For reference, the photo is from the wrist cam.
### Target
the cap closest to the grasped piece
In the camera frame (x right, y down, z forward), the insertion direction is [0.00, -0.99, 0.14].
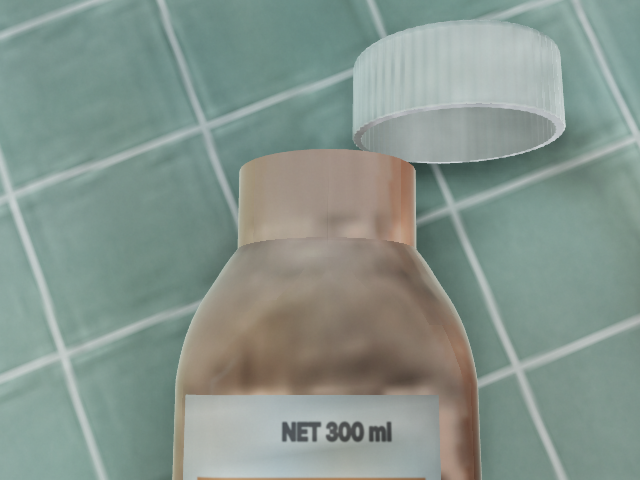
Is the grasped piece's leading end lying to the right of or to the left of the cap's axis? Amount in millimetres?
left, 25.5 mm
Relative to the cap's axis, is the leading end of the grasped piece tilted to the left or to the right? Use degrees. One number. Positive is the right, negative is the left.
0
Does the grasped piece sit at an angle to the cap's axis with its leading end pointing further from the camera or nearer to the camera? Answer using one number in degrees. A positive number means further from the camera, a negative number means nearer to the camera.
1
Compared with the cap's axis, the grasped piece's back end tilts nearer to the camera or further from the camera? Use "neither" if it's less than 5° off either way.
neither
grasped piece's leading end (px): (327, 173)
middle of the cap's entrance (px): (456, 138)
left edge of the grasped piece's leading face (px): (241, 175)
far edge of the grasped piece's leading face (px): (334, 193)
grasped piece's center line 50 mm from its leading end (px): (326, 434)
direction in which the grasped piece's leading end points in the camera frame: [0.01, -0.99, 0.16]
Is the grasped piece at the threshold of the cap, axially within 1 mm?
no
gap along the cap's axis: 7.1 mm
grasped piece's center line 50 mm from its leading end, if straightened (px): (327, 433)
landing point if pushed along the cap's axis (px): (327, 139)
